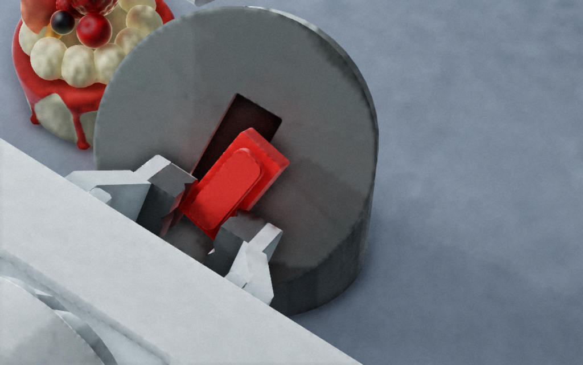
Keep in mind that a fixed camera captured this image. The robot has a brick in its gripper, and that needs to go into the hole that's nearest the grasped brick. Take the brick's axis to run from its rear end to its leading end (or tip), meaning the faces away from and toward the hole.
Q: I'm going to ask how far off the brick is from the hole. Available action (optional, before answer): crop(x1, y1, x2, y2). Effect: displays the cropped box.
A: crop(70, 10, 400, 340)
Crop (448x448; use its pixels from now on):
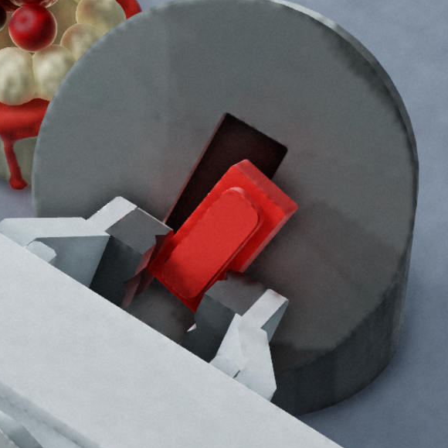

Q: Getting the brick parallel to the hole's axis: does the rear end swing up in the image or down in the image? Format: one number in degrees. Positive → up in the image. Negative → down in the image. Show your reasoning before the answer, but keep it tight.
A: Leading end at (229, 233)
10 mm back along its center line: (215, 241)
If it were straight, that would be at (223, 240)
The difference has a component of 1.8 px down in the image
At about 4.55 px/mm, that's 1.8 / 4.55 = 0.4 mm
Its rear end leans asin(0.4 / 10) = 2° that way, so its leading end points up in the image
So: 2

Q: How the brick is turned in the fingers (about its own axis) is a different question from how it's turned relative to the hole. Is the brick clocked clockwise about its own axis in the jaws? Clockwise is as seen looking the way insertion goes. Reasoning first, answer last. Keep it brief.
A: Across its leading end, its midline runs from (202, 209) to (255, 257)
Square in the fingers, that would run from (199, 215) to (259, 252)
So it's rolled about 12° clockwise
So: Yes

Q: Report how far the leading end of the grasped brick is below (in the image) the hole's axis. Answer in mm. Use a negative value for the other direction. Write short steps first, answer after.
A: Leading end at (229, 233), hole at (221, 191)
Gap along the axis ≈ 5.8 mm
Pushed straight in, it lands at (232, 230)
Its miss has a component of 38.7 px down in the image
Scale that way ≈ 4.38 px/mm
Offset = 38.7 / 4.38 = 8.8 mm
So: 8.8

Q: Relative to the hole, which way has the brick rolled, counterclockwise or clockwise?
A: Clockwise

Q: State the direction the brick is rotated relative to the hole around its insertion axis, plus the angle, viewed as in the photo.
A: clockwise, 11°

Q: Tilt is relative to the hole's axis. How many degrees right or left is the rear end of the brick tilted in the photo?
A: 10° left.

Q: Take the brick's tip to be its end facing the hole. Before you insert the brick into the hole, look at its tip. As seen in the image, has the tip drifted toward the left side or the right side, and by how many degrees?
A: The right side, 10 degrees

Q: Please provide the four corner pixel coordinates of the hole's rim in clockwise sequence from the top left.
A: (224, 111), (289, 148), (219, 270), (155, 233)

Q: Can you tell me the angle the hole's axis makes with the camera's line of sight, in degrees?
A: 10°

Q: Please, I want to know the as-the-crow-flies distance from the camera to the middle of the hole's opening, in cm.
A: 37.7 cm
